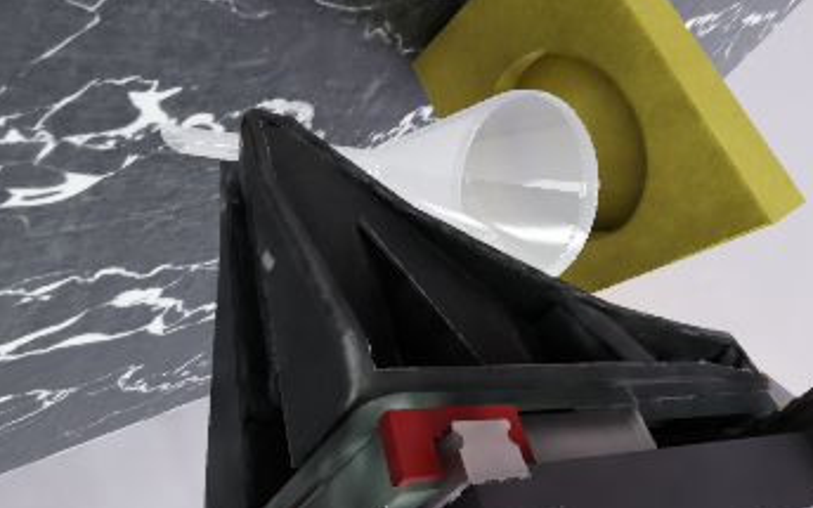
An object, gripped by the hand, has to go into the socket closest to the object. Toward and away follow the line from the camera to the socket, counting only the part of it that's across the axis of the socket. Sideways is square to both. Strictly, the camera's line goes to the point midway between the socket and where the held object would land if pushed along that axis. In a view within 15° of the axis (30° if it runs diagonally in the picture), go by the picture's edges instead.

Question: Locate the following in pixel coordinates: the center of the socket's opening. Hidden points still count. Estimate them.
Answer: (556, 146)
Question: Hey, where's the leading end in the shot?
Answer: (520, 185)
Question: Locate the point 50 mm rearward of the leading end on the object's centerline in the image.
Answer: (385, 167)
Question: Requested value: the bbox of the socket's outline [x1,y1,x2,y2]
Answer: [485, 49, 647, 242]
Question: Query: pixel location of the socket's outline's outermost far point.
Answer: (492, 170)
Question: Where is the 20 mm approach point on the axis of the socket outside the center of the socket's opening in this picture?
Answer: (514, 160)
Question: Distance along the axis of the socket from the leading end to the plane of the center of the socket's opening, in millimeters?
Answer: 11 mm
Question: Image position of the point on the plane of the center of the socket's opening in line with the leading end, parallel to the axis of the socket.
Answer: (543, 177)
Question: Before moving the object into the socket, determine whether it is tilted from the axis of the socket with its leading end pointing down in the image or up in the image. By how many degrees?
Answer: down, 19 degrees
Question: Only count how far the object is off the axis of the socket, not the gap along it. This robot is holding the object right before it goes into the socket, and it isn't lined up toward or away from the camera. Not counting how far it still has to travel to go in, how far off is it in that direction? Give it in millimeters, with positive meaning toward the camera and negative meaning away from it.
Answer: -10 mm
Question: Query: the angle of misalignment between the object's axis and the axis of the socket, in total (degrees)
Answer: 19 degrees
